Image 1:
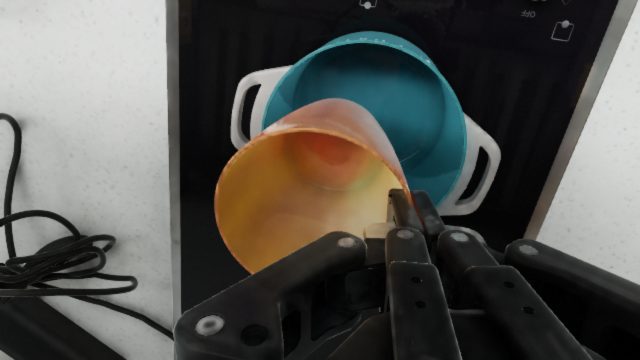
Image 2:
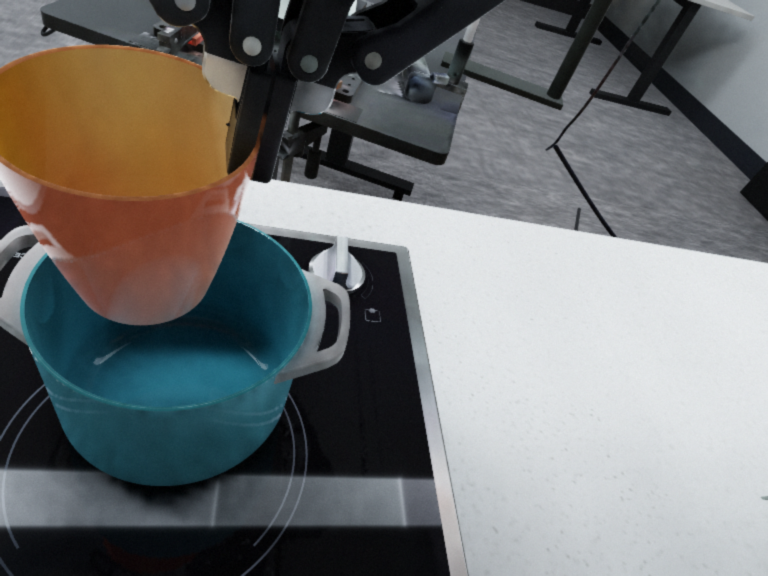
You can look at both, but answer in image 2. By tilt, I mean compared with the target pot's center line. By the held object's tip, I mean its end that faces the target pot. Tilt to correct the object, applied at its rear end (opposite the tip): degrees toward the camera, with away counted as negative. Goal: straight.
-4°

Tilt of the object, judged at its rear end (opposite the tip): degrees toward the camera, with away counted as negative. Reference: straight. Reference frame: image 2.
4°

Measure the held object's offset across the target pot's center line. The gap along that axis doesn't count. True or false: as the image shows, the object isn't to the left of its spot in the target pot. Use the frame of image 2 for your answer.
False

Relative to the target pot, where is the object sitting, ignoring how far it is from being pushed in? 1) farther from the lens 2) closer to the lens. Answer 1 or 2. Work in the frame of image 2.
1

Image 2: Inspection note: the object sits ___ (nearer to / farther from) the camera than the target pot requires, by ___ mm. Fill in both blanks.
Farther from, 5 mm

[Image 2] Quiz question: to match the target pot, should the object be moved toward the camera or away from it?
Toward it
